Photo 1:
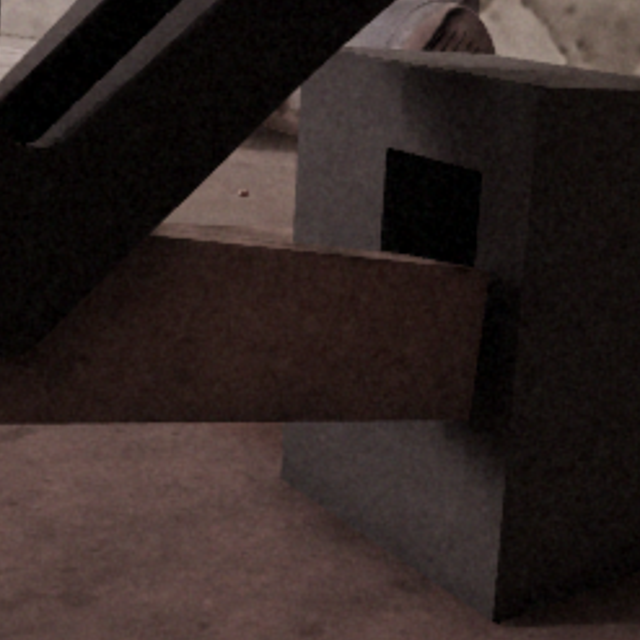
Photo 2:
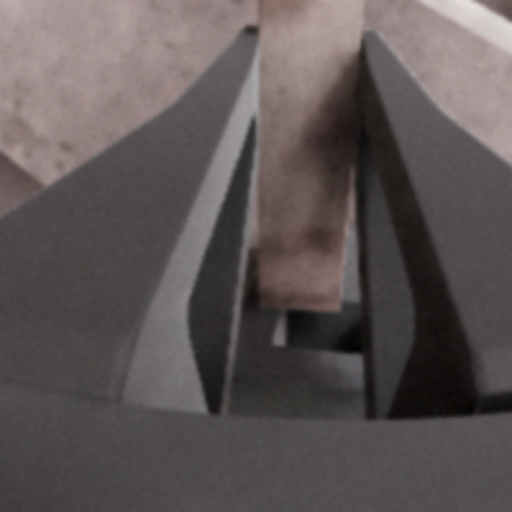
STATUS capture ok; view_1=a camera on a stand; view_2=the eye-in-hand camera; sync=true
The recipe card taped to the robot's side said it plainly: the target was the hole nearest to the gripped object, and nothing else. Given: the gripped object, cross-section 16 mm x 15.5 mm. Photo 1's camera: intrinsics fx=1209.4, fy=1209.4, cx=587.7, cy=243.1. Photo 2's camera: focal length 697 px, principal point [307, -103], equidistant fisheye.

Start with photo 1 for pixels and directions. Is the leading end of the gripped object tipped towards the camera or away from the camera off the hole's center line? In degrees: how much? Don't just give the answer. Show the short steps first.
If it were straight, the gripped object would be seen about 54° from end-on
It's seen about 52° from end-on
Its tail end leans 54 - 52 = 2° towards the camera, so its leading end points away from the camera
Final answer: away, 2 deg
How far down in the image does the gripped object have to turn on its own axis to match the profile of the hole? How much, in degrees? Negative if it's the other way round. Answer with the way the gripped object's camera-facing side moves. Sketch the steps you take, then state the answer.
Across its leading end, its midline runs from [426, 405] to [446, 262]
Matched to the hole, that would run from [421, 403] to [451, 263]
So it's rolled about 6° up in the image
Final answer: +6
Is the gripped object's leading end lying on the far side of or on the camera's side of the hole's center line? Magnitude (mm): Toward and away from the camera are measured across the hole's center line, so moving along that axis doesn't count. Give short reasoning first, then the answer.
Photo 1: leading end at [436, 333], hole at [426, 234]
Photo 2: leading end at [301, 284], hole at [323, 323]
Let g be the gap along the axis, d the offset away from photo 1's camera, and s the offset downward in photo 1
s ≈ 10.8 mm
In photo 1 it looks -0.2 mm out along the axis: 0.81 g + 0.59 d - 0.03 s = -0.2
In photo 2 it looks -5.1 mm across the axis (right is positive): 0.98 d - 0.21 s = -5.1
Solving: g = 2.3 mm, d = -2.9 mm
Final answer: camera's side, 2.9 mm
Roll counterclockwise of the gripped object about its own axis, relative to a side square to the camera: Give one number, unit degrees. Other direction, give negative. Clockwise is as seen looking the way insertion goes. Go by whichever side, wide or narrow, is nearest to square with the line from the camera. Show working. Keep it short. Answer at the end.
Across its leading end, its midline runs from [426, 405] to [446, 262]
Square to the camera, that would run from [431, 407] to [441, 261]
So it's rolled about 7° clockwise
Final answer: -7
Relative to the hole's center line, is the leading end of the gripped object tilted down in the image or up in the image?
down
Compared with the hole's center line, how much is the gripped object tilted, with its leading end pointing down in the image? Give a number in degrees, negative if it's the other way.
+9
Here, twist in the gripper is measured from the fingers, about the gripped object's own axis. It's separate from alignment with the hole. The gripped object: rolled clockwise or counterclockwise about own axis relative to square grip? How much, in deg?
clockwise, 2 deg
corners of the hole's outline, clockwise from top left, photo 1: [386, 146], [482, 172], [469, 329], [377, 290]
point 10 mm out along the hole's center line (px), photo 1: [348, 240]
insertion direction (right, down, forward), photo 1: [0.72, -0.07, 0.69]
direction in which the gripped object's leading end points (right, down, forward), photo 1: [0.71, 0.10, 0.70]
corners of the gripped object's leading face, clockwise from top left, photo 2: [265, 257], [341, 262], [340, 313], [258, 308]
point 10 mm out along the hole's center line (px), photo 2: [326, 283]
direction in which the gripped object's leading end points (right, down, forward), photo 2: [-0.03, 0.97, 0.23]
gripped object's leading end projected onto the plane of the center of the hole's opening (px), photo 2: [300, 293]
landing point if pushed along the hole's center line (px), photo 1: [453, 331]
